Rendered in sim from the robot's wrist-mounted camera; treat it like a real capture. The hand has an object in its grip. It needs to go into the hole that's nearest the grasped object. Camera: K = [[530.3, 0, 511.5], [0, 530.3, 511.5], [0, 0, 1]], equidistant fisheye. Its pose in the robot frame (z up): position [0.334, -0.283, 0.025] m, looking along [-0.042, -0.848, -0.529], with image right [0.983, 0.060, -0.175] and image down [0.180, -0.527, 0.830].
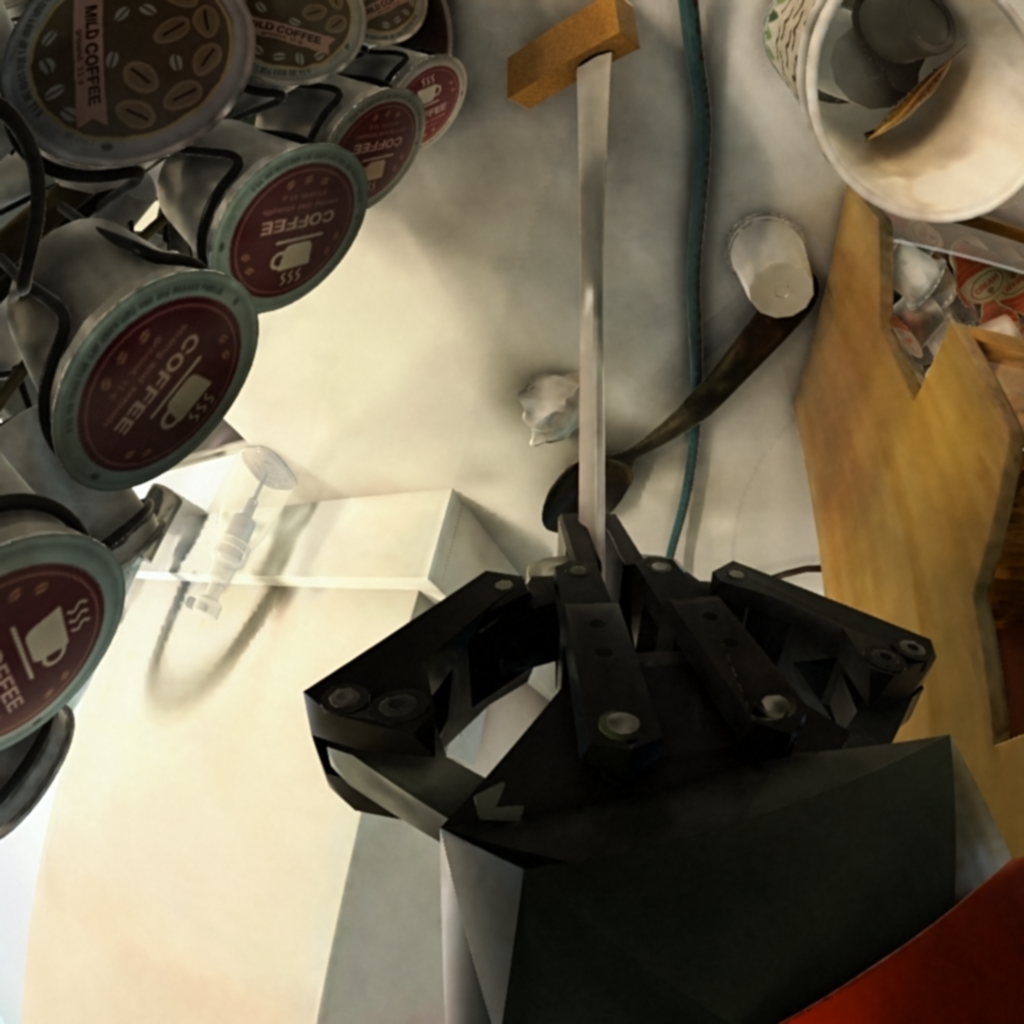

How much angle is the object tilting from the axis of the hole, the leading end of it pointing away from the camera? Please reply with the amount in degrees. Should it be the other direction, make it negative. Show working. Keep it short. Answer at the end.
If it were straight, the object would be seen about 46° from end-on
It's seen about 46° from end-on
Its tail end leans 46 - 46 = 0°
=> 0
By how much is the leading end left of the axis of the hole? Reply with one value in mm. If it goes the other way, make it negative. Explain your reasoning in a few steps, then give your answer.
Leading end at (593, 59), hole at (593, 59)
Gap along the axis ≈ 1.4 mm
Pushed straight in, it lands at (592, 56)
Its miss has a component of 0.2 px left
Scale that way ≈ 2.77 px/mm
Offset = 0.2 / 2.77 = 0.1 mm
=> 0.1
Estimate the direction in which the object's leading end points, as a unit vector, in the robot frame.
[-0.16, 0.60, -0.78]
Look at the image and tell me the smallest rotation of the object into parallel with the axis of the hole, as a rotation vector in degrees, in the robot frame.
[0, 0, 0]
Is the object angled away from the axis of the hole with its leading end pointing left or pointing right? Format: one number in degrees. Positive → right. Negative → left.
1
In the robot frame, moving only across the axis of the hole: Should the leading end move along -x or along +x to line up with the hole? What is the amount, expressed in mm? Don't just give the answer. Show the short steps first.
Move right ≈ 0.1 mm, along [0.98, 0.21, -0.06]
Move farther from the camera ≈ 1.6 mm, along [0.13, -0.78, -0.62]
x: 0.1 × 0.98 + 1.6 × 0.13 = 0.3 mm
=> 0.3 mm +x
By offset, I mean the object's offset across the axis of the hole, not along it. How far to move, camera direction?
1.6 mm away from the camera.
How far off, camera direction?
1.6 mm too close to the camera.
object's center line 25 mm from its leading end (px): (596, 107)
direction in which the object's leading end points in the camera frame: [0.01, -1.00, -0.09]
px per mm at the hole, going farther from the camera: 1.7
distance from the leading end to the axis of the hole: 1.6 mm
